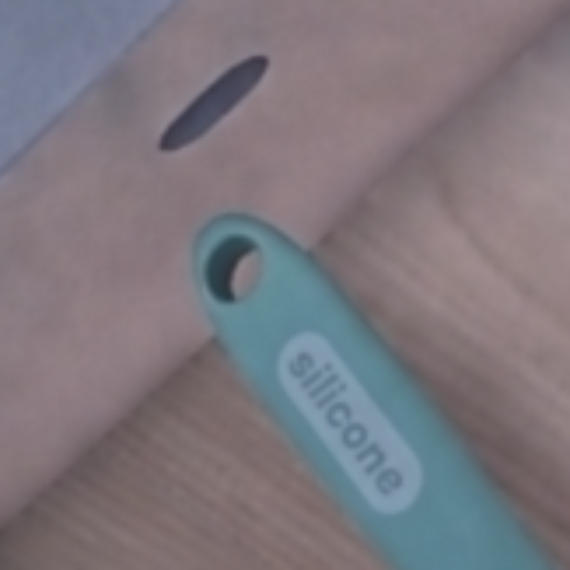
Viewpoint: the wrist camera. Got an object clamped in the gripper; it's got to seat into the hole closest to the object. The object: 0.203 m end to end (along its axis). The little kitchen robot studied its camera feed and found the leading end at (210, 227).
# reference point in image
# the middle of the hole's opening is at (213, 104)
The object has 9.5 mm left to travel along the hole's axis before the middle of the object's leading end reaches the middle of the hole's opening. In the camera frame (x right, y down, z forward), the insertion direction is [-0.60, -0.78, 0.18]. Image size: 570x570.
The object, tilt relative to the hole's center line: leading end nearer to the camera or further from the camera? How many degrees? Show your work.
If it were straight, the object would be seen about 71° from end-on
It's seen about 55° from end-on
Its rear end leans 71 - 55 = 16° nearer to the camera, so its leading end points further from the camera
Answer: 16° further
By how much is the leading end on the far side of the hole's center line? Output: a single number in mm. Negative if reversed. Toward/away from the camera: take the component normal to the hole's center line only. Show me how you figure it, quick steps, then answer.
Leading end at (210, 227), hole at (213, 104)
Gap along the axis ≈ 9.5 mm
Pushed straight in, it lands at (162, 164)
Its miss has a component of 16.3 px further from the camera
Scale that way ≈ 3.38 px/mm
Offset = 16.3 / 3.38 = 4.8 mm
Answer: 4.8
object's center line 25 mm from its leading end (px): (329, 379)
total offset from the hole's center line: 10.0 mm
